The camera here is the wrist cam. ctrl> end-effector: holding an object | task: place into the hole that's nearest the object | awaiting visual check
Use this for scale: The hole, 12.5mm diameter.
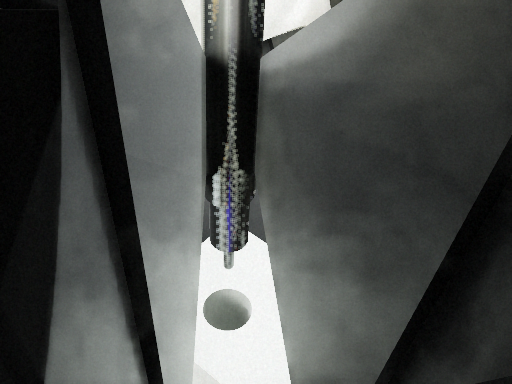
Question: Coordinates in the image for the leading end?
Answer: x=228, y=267
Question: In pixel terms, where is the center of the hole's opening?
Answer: x=227, y=309
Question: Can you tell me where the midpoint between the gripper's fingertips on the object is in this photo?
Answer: x=225, y=88
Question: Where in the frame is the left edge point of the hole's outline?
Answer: x=202, y=308
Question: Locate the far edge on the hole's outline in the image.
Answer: x=228, y=288
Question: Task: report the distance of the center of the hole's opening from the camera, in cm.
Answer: 14.8 cm
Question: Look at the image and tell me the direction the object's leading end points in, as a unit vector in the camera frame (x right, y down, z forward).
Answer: [-0.05, 0.75, 0.66]
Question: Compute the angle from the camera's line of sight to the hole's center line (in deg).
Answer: 33°
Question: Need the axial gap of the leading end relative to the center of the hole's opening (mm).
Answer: 24.2 mm
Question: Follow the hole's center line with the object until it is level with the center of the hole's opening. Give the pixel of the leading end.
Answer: x=226, y=327
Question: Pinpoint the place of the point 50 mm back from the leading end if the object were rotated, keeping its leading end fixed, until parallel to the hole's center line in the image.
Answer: x=234, y=70
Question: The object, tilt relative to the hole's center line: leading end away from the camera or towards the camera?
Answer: Towards
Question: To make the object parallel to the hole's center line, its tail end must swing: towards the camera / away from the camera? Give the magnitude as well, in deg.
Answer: Towards, 4°
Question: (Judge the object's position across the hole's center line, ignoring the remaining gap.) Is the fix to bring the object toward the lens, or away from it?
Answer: Away from the lens, 5.3 mm.
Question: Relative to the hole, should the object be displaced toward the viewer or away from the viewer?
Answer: Away from the viewer
